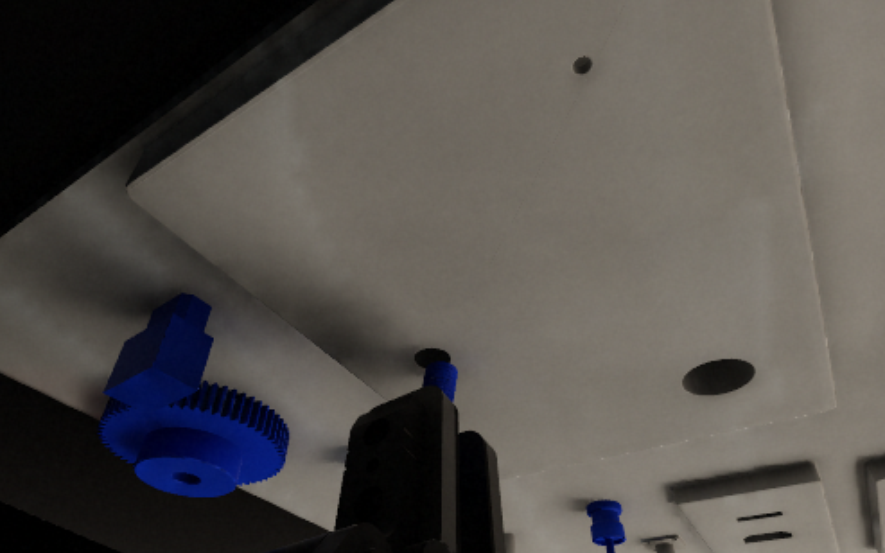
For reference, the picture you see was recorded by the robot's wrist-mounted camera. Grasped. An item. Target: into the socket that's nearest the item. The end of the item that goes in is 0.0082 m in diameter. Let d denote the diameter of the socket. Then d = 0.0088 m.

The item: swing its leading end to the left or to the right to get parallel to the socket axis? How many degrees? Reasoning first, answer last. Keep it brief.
Leading end at (441, 371)
10 mm back along its center line: (435, 403)
If it were straight, that would be at (441, 405)
The difference has a component of 5.6 px to the left
At about 4.13 px/mm, that's 5.6 / 4.13 = 1.4 mm
Its back end leans asin(1.4 / 10) = 8° that way, so its leading end points to the right
Answer: left, 8 deg
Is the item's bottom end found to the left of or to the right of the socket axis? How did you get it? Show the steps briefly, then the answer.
Leading end at (441, 371), socket at (432, 359)
Gap along the axis ≈ 1.9 mm
Pushed straight in, it lands at (441, 365)
Its miss has a component of 9.7 px to the right
Scale that way ≈ 3.95 px/mm
Offset = 9.7 / 3.95 = 2.5 mm
Answer: right
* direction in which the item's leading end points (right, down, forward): [0.18, -0.73, 0.66]
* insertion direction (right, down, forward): [0.04, -0.79, 0.61]
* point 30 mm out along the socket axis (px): (429, 470)
